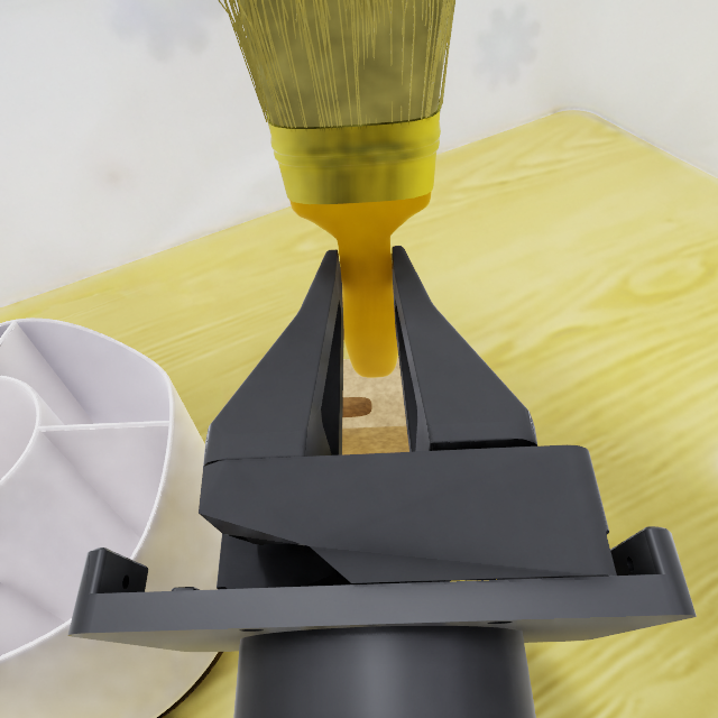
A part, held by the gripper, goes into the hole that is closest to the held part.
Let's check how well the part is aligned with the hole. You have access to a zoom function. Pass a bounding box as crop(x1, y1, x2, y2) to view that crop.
crop(270, 140, 550, 420)
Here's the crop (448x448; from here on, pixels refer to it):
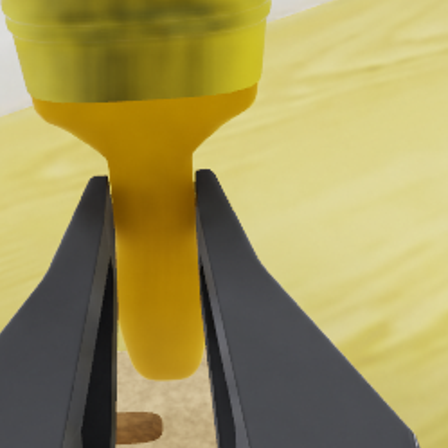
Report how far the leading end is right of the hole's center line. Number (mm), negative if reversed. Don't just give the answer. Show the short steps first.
Leading end at [168, 373], hole at [125, 428]
Gap along the axis ≈ 23.2 mm
Pushed straight in, it lands at [172, 423]
Its miss has a component of 47.3 px right
Scale that way ≈ 3.37 px/mm
Offset = 47.3 / 3.37 = 14.0 mm
So: 14.0
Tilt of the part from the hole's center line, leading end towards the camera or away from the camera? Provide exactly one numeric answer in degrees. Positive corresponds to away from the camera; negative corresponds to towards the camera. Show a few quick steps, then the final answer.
If it were straight, the part would be seen about 40° from end-on
It's seen about 24° from end-on
Its tail end leans 40 - 24 = 16° towards the camera, so its leading end points away from the camera
So: 16
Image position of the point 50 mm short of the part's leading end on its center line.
[160, 283]
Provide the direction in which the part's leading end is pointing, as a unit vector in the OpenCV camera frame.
[0.06, 0.42, 0.90]
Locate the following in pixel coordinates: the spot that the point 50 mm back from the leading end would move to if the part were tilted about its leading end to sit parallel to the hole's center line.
[156, 236]
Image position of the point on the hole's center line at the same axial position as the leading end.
[117, 378]
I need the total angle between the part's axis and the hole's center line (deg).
16°
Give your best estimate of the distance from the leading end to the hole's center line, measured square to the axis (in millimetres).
14.0 mm
